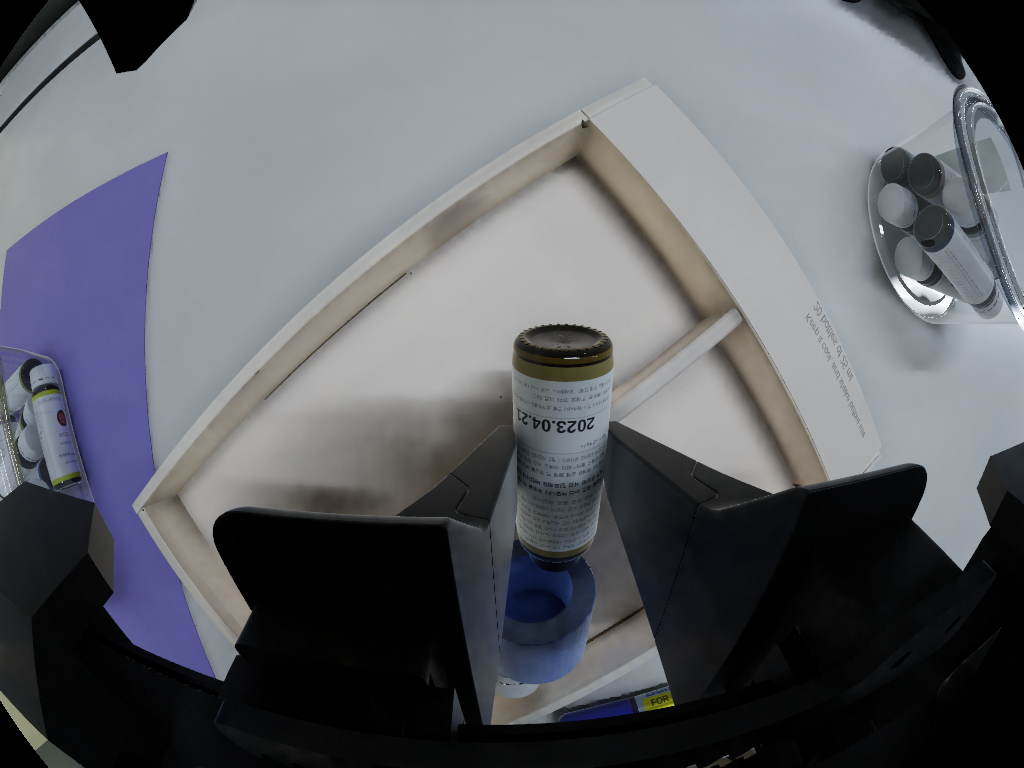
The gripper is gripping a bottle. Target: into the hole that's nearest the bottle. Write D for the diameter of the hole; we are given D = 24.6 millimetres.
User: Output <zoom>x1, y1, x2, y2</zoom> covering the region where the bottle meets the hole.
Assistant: <zoom>350, 250, 820, 720</zoom>
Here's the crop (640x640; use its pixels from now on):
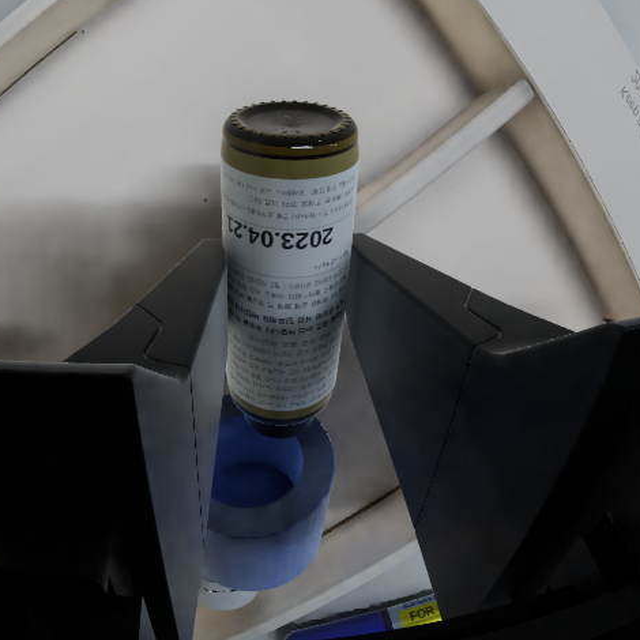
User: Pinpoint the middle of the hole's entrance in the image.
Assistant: [247, 459]
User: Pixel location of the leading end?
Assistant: [279, 412]
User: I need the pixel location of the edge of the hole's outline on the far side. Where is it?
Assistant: [247, 414]
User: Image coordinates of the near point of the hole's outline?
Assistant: [247, 508]
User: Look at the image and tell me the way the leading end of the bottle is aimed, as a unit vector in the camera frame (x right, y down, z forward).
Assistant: [0.03, 0.91, 0.41]
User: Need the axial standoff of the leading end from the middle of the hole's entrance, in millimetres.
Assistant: 3
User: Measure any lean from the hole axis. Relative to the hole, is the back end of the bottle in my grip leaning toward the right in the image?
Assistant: Yes
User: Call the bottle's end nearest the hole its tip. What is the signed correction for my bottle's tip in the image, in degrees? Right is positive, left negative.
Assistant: 2°
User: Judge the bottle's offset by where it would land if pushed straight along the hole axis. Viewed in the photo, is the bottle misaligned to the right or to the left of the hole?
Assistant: Right
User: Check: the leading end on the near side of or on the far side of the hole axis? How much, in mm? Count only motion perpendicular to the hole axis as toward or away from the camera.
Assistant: 11 mm to the far side
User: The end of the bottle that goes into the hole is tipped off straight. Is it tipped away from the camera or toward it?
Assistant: toward
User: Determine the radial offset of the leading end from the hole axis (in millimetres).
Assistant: 13
